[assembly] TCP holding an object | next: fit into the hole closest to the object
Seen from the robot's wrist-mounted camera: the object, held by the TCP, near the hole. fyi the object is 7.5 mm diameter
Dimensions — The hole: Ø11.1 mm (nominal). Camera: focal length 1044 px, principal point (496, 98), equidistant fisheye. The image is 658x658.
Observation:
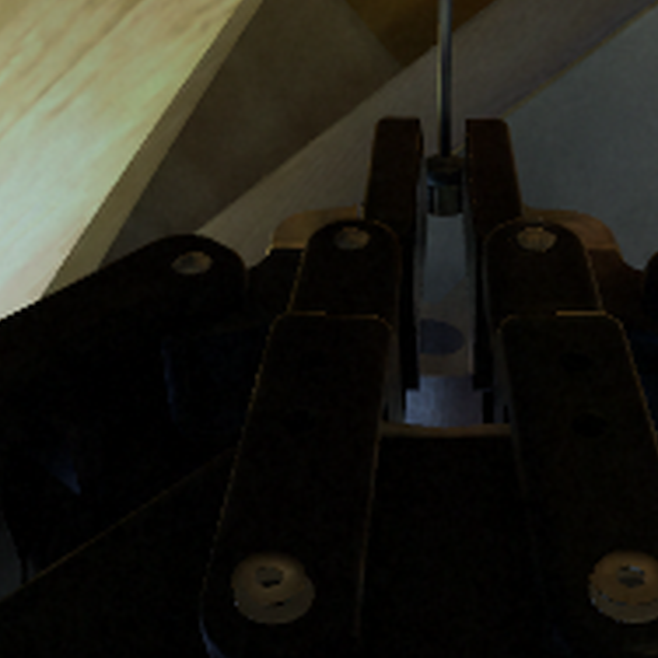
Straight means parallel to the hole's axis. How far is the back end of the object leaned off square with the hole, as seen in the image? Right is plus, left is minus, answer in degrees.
-7°
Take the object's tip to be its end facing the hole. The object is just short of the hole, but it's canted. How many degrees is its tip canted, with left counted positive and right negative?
-7°
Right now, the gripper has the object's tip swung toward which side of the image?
Right
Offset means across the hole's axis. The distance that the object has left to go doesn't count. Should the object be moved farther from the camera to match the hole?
No
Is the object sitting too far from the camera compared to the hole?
Yes
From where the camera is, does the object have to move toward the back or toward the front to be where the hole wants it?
front
